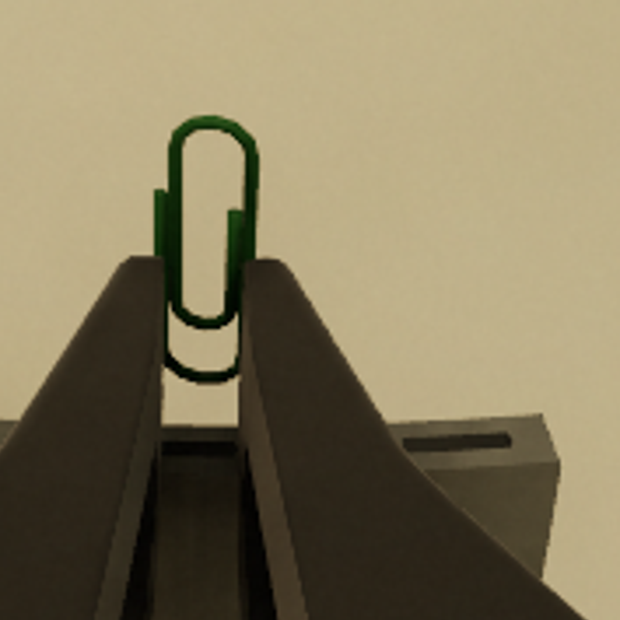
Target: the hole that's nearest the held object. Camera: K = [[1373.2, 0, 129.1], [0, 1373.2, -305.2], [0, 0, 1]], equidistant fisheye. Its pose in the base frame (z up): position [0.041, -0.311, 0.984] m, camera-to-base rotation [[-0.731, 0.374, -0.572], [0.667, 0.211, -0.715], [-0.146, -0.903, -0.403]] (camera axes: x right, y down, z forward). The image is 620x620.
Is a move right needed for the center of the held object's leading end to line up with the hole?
No

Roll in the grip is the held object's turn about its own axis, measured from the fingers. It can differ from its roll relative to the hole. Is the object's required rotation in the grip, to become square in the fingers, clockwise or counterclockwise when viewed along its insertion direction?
Counterclockwise

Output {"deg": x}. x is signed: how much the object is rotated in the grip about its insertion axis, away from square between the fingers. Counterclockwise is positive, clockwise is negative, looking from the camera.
{"deg": -10.9}

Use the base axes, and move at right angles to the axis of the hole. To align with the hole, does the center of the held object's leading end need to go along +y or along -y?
+y

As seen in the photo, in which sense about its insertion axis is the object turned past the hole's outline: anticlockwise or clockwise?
clockwise

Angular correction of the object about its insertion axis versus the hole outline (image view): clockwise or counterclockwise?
counterclockwise

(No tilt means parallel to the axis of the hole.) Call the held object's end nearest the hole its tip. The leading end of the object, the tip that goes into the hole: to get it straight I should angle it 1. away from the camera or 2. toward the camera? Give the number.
2

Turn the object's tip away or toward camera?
toward

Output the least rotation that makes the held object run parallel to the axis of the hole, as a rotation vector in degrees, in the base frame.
[11, -10, 2]

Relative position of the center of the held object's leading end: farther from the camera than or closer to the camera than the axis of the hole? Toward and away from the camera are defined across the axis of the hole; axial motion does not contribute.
Farther

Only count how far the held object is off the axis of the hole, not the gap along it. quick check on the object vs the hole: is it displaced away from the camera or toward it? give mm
away from the camera, 7 mm

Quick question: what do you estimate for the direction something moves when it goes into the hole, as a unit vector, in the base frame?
[0.32, 0.16, -0.93]
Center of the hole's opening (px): (180, 448)
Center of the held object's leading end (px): (201, 382)
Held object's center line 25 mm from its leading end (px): (205, 160)
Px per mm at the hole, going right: 12.4
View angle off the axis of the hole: 54.1°
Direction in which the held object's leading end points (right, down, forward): [0.02, 0.94, 0.33]
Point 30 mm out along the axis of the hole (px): (182, 118)
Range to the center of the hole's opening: 11.7 cm
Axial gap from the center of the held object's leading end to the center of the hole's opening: 2 mm
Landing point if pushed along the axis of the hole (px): (201, 405)
